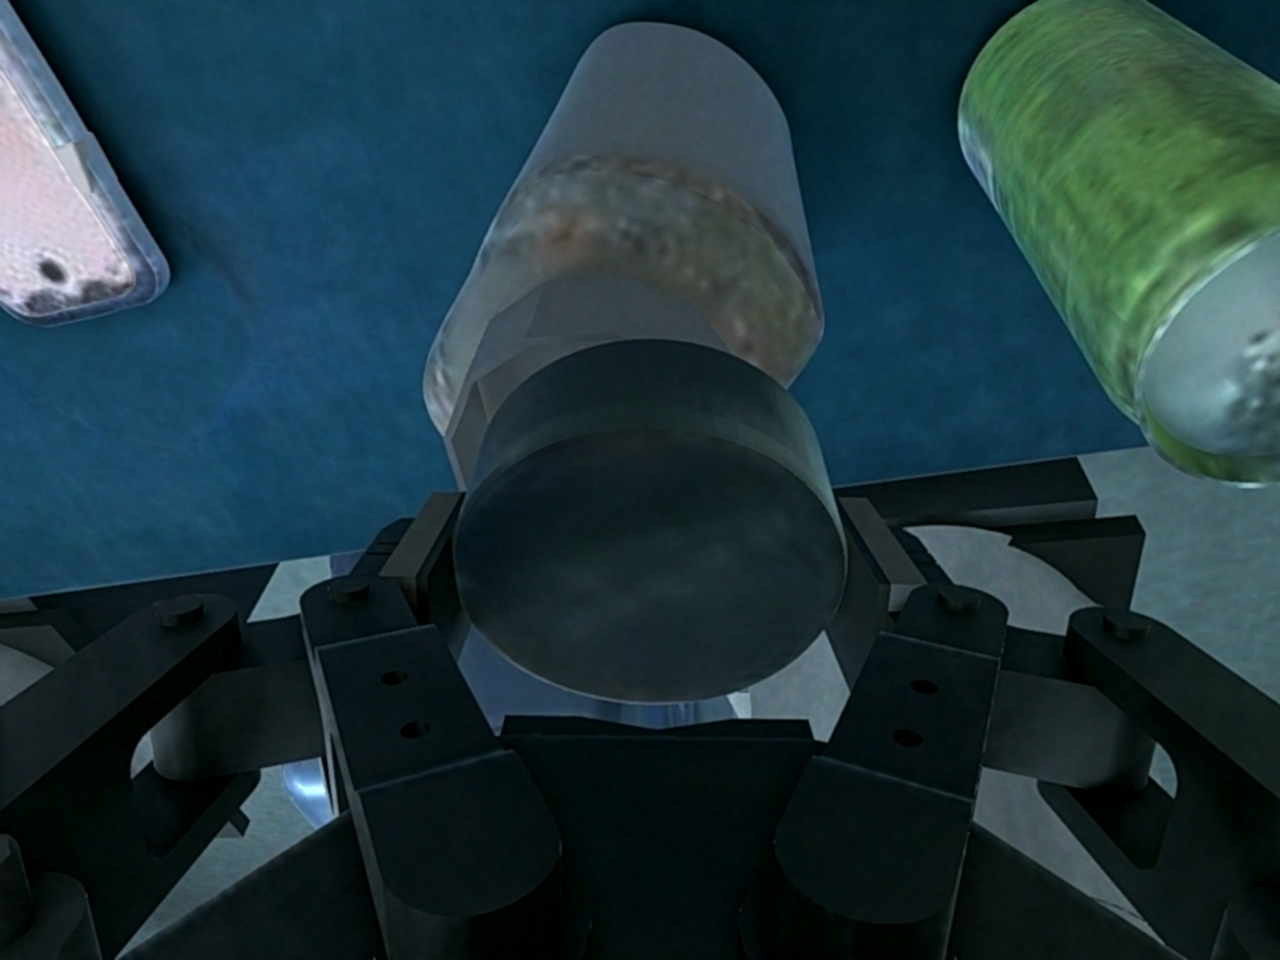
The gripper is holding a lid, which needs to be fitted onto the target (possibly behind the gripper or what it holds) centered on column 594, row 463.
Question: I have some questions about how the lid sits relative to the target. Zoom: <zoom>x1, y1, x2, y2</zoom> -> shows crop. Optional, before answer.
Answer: <zoom>340, 150, 980, 790</zoom>
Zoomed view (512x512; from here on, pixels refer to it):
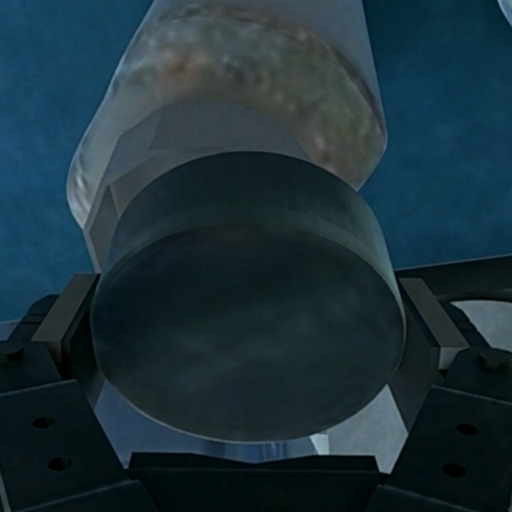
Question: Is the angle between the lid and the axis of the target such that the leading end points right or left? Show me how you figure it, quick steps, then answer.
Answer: Leading end at (248, 270)
20 mm back along its center line: (248, 334)
If it were straight, that would be at (241, 335)
The difference has a component of 6.5 px right
At about 5.01 px/mm, that's 6.5 / 5.01 = 1.3 mm
Its rear end leans asin(1.3 / 20) = 4° that way, so its leading end points left
Final answer: Left
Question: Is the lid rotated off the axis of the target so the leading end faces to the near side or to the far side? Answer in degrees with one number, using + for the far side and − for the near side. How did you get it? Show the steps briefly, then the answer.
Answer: If it were straight, the lid would be seen about 40° from end-on
It's seen about 39° from end-on
Its rear end leans 40 - 39 = 1° to the near side, so its leading end points to the far side
Final answer: +1
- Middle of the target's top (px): (203, 250)
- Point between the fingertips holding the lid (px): (247, 319)
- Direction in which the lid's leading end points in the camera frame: [0.01, -0.63, 0.78]
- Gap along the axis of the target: 6.0 mm
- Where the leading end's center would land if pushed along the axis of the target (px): (250, 254)
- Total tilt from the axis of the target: 4 degrees
